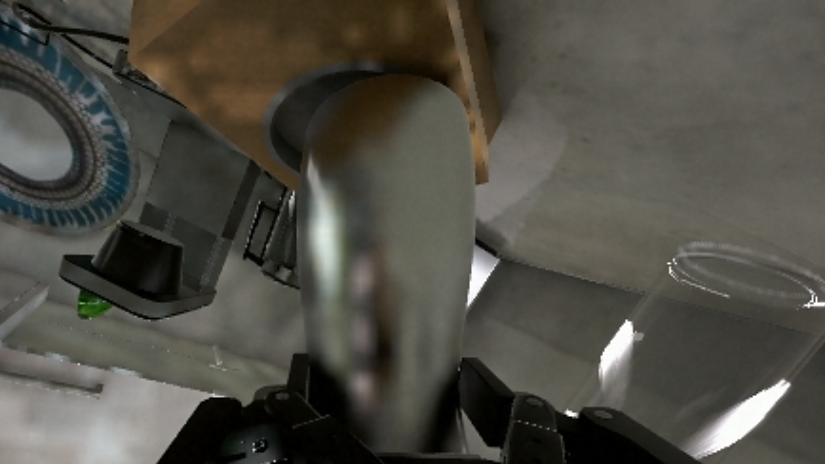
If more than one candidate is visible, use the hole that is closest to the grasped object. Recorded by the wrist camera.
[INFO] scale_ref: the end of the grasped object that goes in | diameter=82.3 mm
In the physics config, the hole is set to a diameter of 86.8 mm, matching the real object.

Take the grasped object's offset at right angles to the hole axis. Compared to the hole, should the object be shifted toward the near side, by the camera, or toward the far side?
Toward the far side, 7.5 mm.
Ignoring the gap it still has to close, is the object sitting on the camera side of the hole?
Yes
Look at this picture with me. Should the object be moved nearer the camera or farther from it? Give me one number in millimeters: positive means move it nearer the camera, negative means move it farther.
-7.5 mm
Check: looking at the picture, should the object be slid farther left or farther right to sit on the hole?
Farther left
